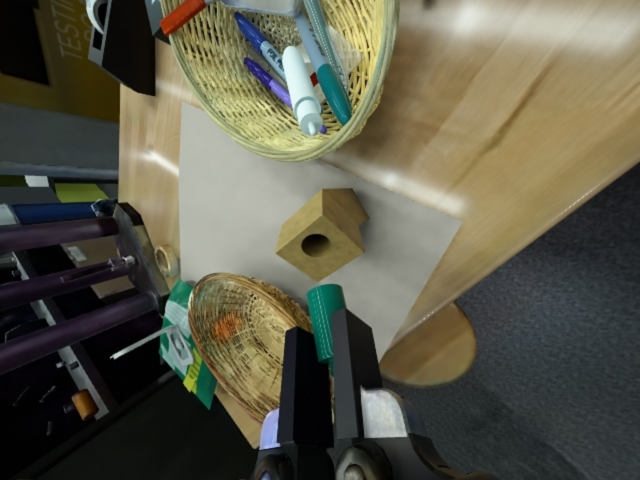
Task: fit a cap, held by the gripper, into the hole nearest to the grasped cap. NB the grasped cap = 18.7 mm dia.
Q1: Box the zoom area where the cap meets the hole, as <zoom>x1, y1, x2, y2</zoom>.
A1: <zoom>270, 200, 410, 340</zoom>
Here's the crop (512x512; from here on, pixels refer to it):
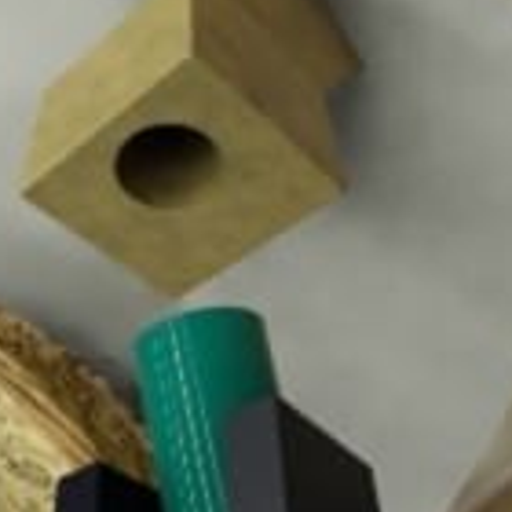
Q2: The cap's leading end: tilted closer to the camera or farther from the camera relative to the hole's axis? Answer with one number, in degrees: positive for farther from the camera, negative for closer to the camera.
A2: -13
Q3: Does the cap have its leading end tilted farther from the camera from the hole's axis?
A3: no
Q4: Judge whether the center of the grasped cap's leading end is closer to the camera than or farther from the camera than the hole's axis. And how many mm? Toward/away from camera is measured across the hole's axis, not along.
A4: farther, 1.3 mm
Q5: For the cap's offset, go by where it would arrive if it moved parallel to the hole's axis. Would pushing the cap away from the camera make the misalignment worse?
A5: Yes
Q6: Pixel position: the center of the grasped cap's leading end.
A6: [200, 338]
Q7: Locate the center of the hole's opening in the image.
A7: [169, 168]
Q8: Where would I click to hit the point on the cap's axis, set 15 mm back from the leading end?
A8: [222, 446]
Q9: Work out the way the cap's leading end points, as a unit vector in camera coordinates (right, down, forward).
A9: [-0.17, -0.77, 0.61]
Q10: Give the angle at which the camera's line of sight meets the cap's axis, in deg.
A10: 66°
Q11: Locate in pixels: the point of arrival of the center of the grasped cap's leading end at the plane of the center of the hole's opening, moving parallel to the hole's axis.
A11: [197, 174]
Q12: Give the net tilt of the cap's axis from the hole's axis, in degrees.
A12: 17°
